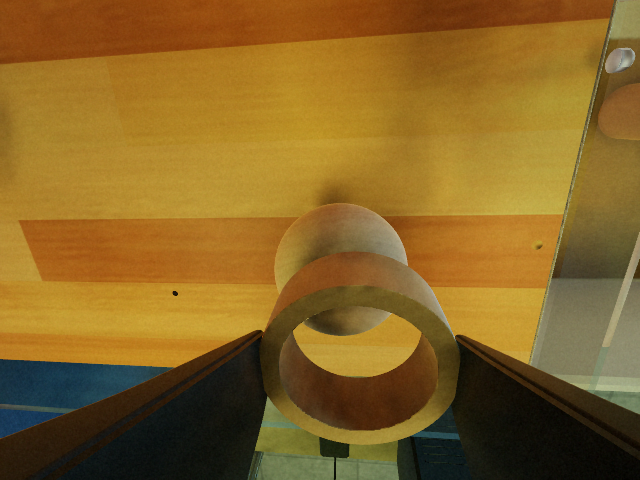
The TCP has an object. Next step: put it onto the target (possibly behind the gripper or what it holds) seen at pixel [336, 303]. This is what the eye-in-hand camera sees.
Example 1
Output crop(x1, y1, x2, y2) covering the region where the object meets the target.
crop(280, 180, 570, 470)
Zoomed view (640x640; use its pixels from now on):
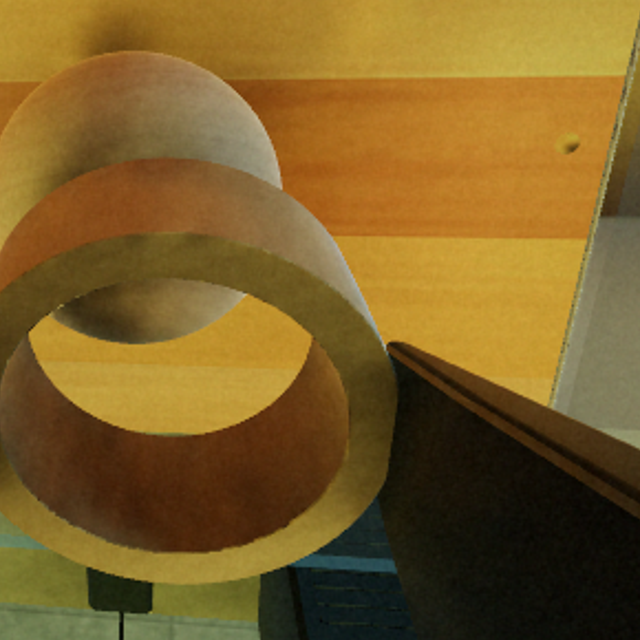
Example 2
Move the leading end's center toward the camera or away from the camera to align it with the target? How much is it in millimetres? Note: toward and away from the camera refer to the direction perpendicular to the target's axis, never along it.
toward, 4.3 mm
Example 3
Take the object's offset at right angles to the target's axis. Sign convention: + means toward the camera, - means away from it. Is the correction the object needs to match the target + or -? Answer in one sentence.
The correction is +.
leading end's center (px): (167, 325)
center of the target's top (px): (124, 271)
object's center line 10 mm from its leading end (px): (168, 387)
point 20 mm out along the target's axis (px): (110, 393)
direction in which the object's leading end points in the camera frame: [0.09, -0.36, 0.93]
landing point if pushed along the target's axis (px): (167, 306)
